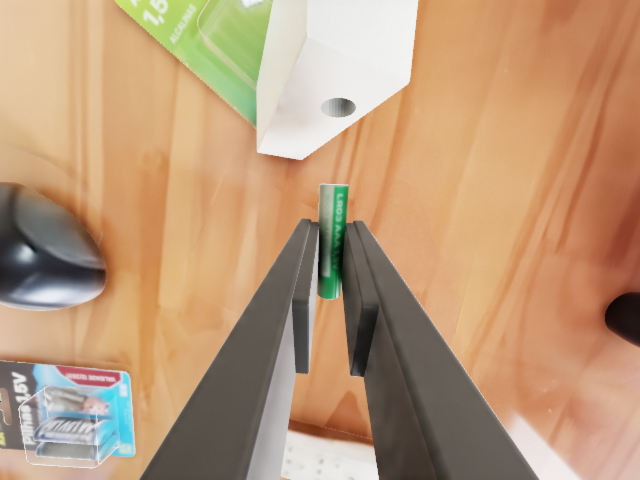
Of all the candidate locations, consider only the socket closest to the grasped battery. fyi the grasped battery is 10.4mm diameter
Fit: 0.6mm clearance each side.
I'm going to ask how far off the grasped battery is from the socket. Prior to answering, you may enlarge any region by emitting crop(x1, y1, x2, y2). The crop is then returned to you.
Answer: crop(170, 60, 440, 330)
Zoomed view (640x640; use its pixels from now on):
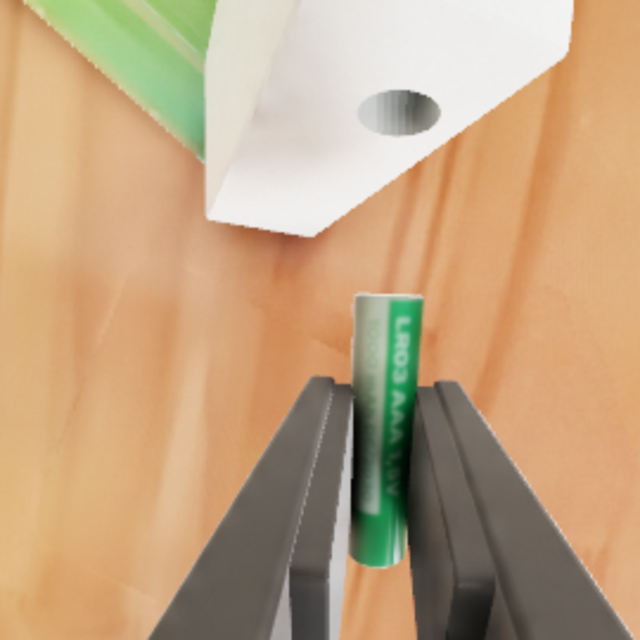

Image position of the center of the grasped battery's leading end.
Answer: [388, 294]

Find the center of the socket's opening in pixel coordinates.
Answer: [398, 115]

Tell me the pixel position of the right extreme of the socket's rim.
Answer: [440, 115]

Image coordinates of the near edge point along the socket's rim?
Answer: [400, 89]

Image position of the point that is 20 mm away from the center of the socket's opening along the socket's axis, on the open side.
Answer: [390, 265]

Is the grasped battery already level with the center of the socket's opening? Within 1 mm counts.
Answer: no

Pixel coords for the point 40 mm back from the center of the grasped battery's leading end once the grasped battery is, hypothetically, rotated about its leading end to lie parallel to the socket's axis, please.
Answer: [374, 554]

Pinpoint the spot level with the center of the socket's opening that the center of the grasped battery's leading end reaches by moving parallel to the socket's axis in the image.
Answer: [398, 113]

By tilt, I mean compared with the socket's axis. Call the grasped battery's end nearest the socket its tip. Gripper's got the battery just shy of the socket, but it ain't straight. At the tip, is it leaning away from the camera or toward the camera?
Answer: Toward

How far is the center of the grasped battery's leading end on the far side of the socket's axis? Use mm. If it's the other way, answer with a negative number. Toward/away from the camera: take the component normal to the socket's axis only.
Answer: -0.5

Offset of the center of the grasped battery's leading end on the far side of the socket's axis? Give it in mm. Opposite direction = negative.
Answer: -0.5

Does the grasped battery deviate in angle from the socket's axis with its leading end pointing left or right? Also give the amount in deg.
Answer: 0°

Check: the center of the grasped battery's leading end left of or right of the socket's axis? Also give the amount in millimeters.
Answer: 0.0 mm
